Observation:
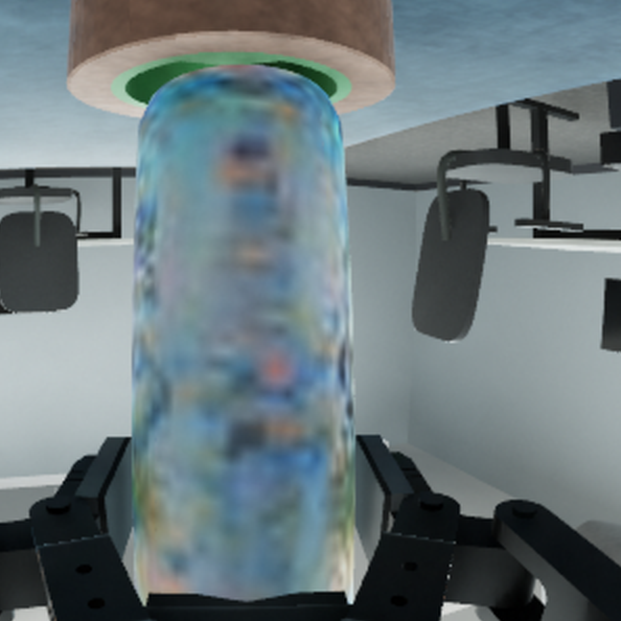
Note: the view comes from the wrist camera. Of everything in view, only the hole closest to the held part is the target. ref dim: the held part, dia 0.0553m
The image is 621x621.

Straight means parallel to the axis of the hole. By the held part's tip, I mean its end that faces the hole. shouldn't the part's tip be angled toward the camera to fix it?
yes

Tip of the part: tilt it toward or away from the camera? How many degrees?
Toward, 15°

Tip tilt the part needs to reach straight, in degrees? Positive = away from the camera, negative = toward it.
-15°

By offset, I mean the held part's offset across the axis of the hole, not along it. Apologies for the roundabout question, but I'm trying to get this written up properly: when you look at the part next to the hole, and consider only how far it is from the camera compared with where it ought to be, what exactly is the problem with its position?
It's too close to the camera

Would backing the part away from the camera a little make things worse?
No

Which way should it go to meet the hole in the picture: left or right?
Left

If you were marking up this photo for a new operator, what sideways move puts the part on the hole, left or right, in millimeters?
Left, 2.4 mm

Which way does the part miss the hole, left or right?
right
